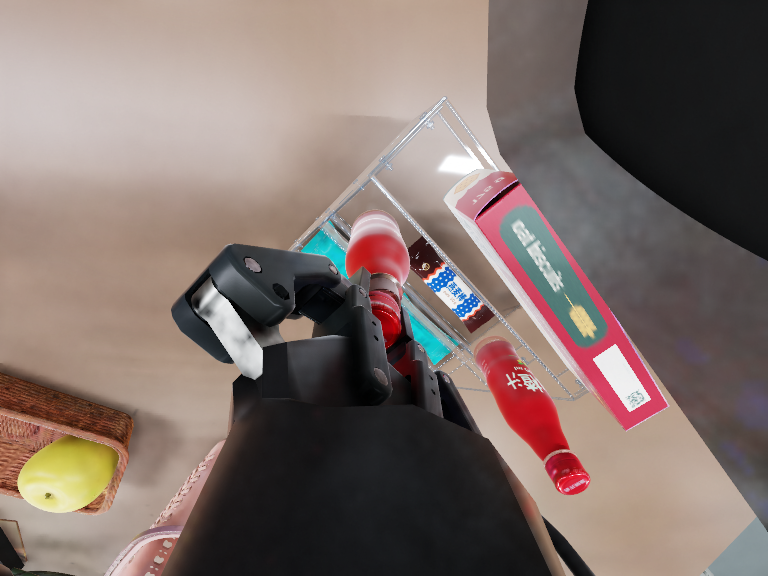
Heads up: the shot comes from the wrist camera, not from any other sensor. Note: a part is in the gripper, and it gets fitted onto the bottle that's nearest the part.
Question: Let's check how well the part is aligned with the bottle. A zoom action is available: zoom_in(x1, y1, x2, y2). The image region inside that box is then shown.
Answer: zoom_in(350, 250, 450, 350)
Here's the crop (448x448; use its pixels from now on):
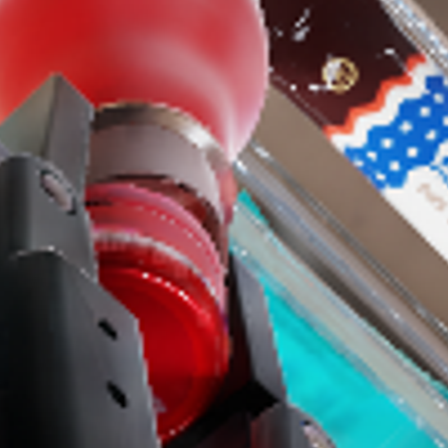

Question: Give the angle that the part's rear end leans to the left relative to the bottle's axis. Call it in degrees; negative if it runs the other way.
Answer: 2
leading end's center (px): (109, 284)
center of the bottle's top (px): (138, 255)
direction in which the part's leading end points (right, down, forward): [-0.01, -0.39, 0.92]
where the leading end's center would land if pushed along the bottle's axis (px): (108, 257)
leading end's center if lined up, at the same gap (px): (140, 282)
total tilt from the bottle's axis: 2°
